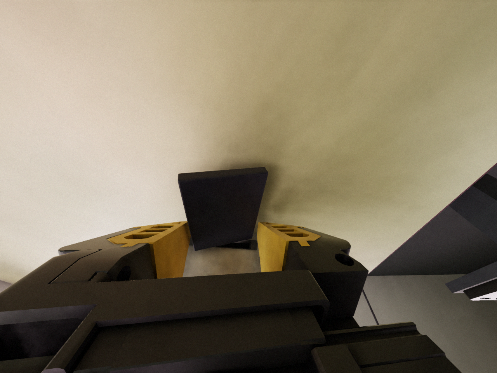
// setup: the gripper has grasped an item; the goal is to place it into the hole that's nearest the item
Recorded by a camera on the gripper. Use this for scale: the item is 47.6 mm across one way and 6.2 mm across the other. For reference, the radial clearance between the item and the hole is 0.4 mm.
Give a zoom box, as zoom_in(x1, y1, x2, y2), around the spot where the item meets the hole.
zoom_in(180, 160, 290, 270)
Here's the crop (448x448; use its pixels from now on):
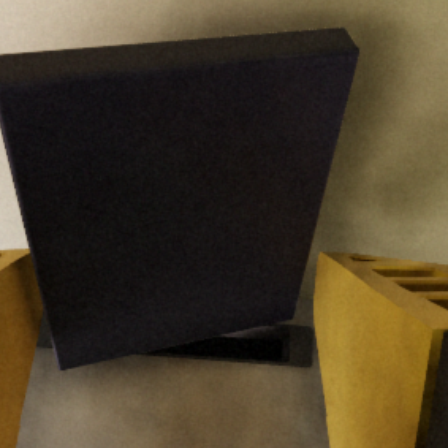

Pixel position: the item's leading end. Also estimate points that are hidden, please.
[179, 331]

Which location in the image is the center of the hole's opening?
[174, 336]

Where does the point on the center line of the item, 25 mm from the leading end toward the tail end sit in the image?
[181, 259]

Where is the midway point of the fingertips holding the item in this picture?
[182, 287]

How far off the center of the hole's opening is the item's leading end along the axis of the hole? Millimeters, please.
Unclear when looking along the axis: probably 0 to 14 mm. A look from the side would settle it.

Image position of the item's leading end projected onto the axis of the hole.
[174, 332]

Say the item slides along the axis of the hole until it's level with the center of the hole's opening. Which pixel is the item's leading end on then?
[179, 334]

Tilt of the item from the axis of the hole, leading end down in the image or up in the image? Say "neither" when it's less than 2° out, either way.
down

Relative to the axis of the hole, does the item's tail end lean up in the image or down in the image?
up

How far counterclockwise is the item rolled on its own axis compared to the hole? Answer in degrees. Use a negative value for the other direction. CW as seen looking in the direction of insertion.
18
